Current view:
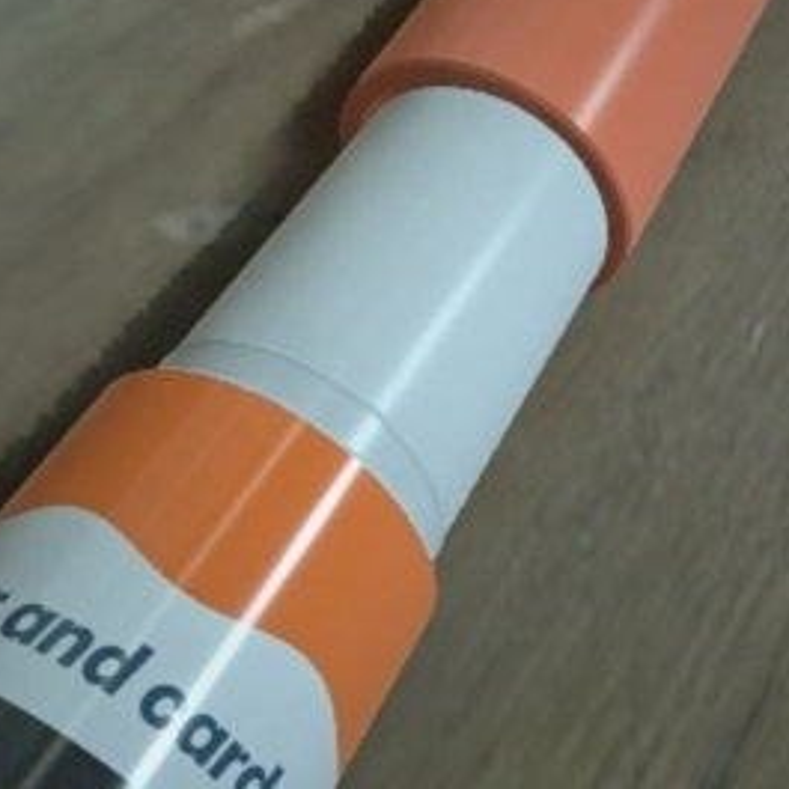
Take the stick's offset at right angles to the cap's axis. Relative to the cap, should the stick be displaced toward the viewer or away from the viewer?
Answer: Away from the viewer
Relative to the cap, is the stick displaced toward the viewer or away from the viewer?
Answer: Toward the viewer
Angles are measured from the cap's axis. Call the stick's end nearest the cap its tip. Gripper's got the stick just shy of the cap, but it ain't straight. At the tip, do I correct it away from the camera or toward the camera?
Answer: Toward
